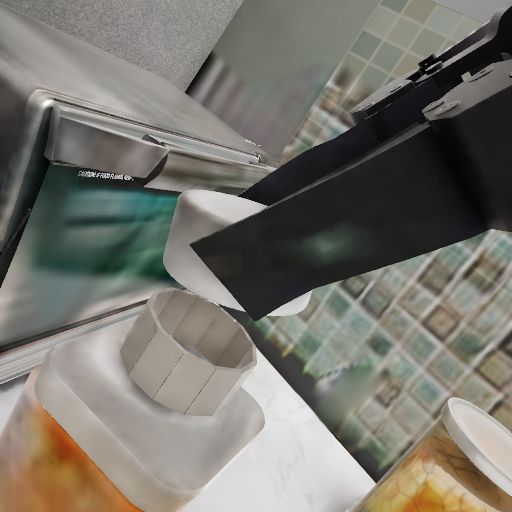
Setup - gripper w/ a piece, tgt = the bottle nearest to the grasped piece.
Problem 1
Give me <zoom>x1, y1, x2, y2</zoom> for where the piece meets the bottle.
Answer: <zoom>110, 230, 380, 500</zoom>
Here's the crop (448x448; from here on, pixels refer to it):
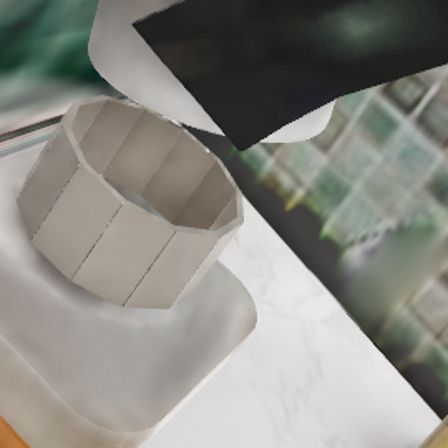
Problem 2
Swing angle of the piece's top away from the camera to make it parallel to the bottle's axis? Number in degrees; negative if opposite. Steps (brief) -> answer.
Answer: Leading end at [207, 86]
10 mm back along its center line: [225, 32]
If it were straight, that would be at [239, 39]
The difference has a component of 0.1 px away from the camera
At about 1.69 px/mm, that's 0.1 / 1.69 = 0.1 mm
Its top leans asin(0.1 / 10) = 1° that way, so its leading end points towards the camera
Final answer: -1
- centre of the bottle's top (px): [157, 161]
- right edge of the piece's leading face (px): [325, 129]
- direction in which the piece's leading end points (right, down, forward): [-0.31, 0.91, 0.27]
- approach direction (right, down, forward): [-0.54, 0.79, 0.28]
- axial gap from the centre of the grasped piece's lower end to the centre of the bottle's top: 17.0 mm
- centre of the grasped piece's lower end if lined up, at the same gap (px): [208, 86]
